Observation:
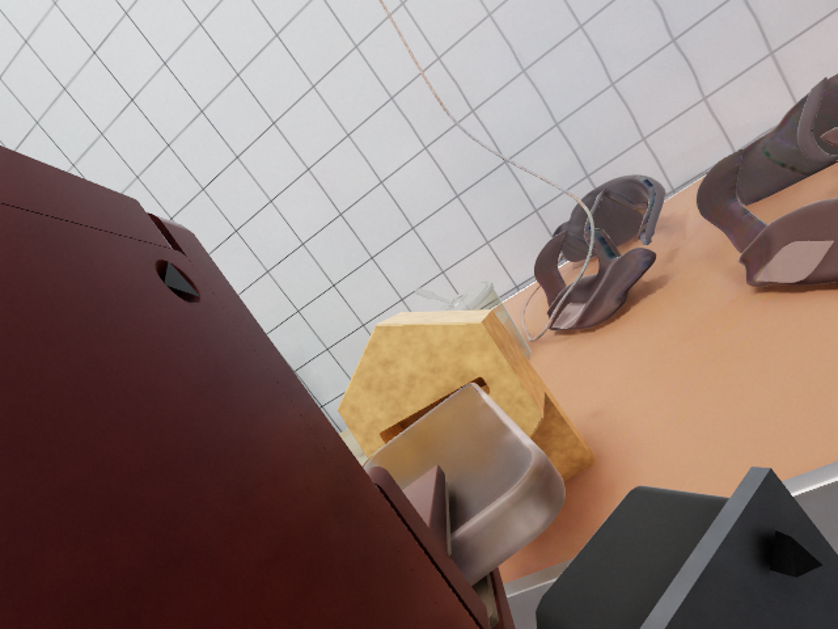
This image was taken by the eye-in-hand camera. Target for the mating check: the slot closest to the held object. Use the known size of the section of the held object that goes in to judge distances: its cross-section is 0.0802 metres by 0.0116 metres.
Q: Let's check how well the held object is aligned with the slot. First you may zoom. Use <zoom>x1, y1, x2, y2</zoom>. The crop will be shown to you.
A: <zoom>260, 270, 540, 550</zoom>
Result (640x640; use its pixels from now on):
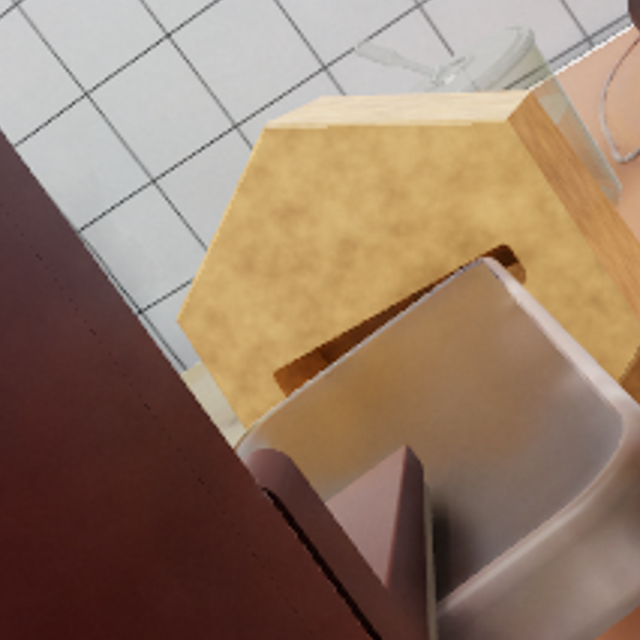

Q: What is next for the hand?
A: Swing the held object's back end 15° left and 11° toward the bottom of the picture, pivoting on its leading end. Turn it 4° clockwise, as seen from its back end. Then slide it straight in.
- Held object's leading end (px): (374,358)
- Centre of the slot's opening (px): (395,329)
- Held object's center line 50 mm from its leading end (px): (372,411)
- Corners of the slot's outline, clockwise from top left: (270,373), (506,241), (532,280), (293,409)
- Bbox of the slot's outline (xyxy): [270, 241, 532, 409]
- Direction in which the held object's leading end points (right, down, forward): [0.02, 0.04, 1.00]
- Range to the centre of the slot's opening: 28.2 cm
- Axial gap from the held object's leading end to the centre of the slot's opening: 19.7 mm
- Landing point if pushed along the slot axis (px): (393,330)
